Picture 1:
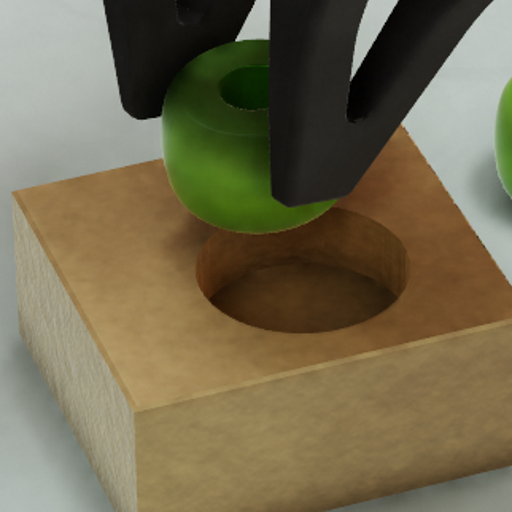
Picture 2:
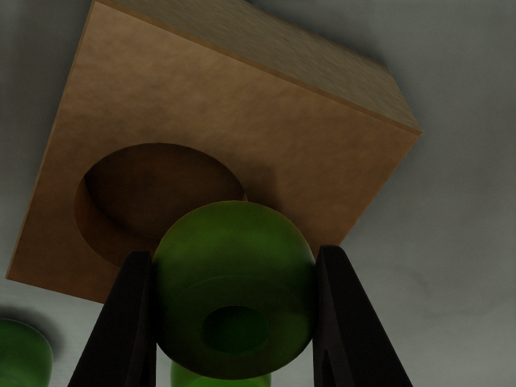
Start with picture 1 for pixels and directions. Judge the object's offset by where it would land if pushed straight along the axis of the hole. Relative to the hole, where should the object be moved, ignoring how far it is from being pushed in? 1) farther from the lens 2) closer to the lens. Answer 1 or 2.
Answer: 2

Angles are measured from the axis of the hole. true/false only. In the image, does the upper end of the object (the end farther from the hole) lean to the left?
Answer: true

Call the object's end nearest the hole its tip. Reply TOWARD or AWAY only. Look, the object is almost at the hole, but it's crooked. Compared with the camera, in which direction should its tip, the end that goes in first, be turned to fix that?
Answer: TOWARD

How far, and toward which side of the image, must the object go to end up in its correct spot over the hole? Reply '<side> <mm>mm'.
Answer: right 5.9mm

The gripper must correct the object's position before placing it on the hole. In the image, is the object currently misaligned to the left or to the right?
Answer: To the left

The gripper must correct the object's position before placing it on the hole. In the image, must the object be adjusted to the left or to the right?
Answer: To the right
